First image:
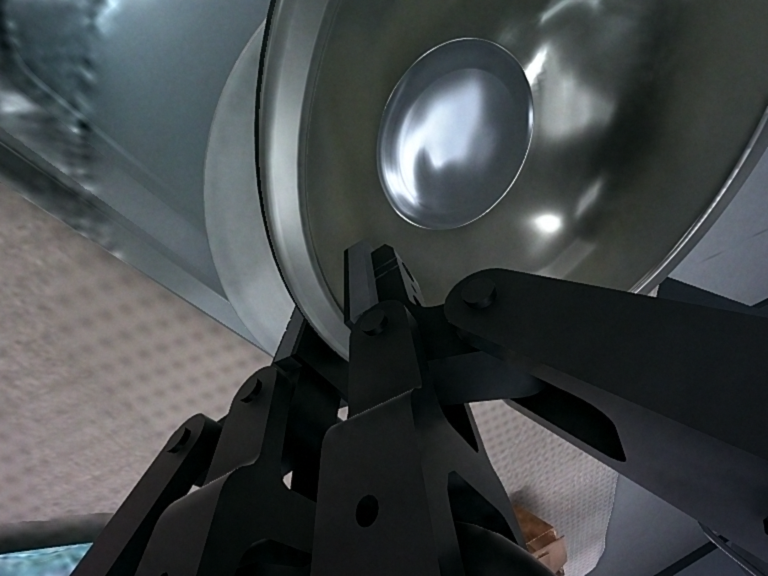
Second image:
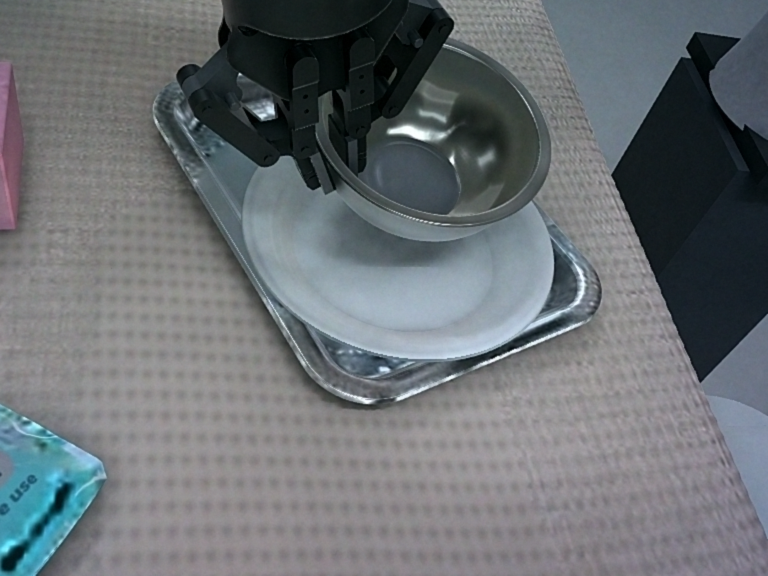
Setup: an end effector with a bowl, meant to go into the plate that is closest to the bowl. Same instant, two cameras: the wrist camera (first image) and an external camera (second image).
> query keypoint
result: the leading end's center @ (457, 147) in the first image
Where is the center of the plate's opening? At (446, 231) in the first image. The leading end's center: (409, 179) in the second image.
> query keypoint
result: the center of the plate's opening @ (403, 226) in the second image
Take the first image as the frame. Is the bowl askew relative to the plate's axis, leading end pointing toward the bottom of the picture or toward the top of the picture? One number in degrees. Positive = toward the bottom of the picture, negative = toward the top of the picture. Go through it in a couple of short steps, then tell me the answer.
Leading end at (457, 147)
50 mm back along its center line: (561, 186)
If it were straight, that would be at (565, 153)
The difference has a component of 31.5 px toward the bottom of the picture
At about 4.82 px/mm, that's 31.5 / 4.82 = 6.5 mm
Its tail end leans asin(6.5 / 50) = 7° that way, so its leading end points toward the top of the picture
Answer: -7

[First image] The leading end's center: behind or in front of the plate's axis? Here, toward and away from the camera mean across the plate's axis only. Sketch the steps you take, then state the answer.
The first image: leading end at (457, 147), plate at (446, 231)
The second image: leading end at (409, 179), plate at (403, 226)
Let g be the gap along the axis, d the offset away from the first image's camera, and s the offset downward in the first image
s ≈ -31.2 mm
In the first image it looks -12.1 mm out along the axis: 0.53 g + 0.83 d + 0.18 s = -12.1
In the second image it looks 27.5 mm out along the axis: 0.71 g - 0.12 d - 0.7 s = 27.5
Solving: g = 6.0 mm, d = -11.6 mm
Answer: In front

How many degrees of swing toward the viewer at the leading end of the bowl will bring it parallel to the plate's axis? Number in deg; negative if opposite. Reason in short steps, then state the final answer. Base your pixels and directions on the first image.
Leading end at (457, 147)
50 mm back along its center line: (561, 186)
If it were straight, that would be at (565, 153)
The difference has a component of 11.9 px away from the viewer
At about 3.21 px/mm, that's 11.9 / 3.21 = 3.7 mm
Its tail end leans asin(3.7 / 50) = 4° that way, so its leading end points toward the viewer
Answer: -4

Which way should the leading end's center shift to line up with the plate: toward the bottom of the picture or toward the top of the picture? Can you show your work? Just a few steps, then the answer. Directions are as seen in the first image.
Leading end at (457, 147), plate at (446, 231)
Gap along the axis ≈ 6.1 mm
Pushed straight in, it lands at (449, 147)
Its miss has a component of 81.2 px toward the top of the picture
Scale that way ≈ 2.61 px/mm
Offset = 81.2 / 2.61 = 31.1 mm
Answer: Down
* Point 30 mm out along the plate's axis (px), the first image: (486, 254)
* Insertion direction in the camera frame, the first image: [-0.29, -0.41, 0.86]
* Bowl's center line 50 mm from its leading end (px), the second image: (432, 124)
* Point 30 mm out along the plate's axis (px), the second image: (416, 190)
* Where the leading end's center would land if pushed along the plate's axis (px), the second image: (406, 187)

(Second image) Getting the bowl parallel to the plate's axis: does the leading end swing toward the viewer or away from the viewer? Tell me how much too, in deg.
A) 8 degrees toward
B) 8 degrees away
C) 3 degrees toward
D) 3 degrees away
A

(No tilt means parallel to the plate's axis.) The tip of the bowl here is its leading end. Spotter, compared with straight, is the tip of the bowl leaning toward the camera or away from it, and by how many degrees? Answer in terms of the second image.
Away from the camera, 8°
